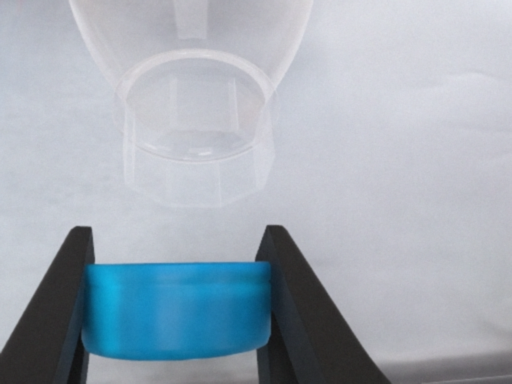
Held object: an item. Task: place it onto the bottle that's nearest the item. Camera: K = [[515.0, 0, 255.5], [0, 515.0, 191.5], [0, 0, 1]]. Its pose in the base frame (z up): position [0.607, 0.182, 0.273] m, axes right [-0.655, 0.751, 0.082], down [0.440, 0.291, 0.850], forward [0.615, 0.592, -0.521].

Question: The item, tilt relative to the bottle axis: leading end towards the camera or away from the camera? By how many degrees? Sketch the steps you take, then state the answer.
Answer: If it were straight, the item would be seen about 66° from end-on
It's seen about 90° from end-on
Its rear end leans 90 - 66 = 24° away from the camera, so its leading end points towards the camera
Answer: 24° towards
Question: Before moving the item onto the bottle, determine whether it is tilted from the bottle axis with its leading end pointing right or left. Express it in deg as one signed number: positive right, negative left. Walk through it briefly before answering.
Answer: Leading end at (179, 263)
10 mm back along its center line: (178, 320)
If it were straight, that would be at (179, 317)
The difference has a component of 1.1 px left
At about 5.88 px/mm, that's 1.1 / 5.88 = 0.2 mm
Its rear end leans asin(0.2 / 10) = 1° that way, so its leading end points right
Answer: 1
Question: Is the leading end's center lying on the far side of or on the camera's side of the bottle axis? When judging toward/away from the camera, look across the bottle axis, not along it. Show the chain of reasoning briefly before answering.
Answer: Leading end at (179, 263), bottle at (198, 170)
Gap along the axis ≈ 12.6 mm
Pushed straight on, it lands at (178, 202)
Its miss has a component of 31.2 px away from the camera
Scale that way ≈ 2.92 px/mm
Offset = 31.2 / 2.92 = 10.7 mm
Answer: far side
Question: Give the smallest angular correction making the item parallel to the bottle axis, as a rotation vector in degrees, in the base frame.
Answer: [13, -20, 0]
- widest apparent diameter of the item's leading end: 187 px
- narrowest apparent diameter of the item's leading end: 1 px
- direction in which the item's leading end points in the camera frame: [-0.02, -0.99, 0.14]
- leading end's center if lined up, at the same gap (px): (200, 235)
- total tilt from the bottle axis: 24°
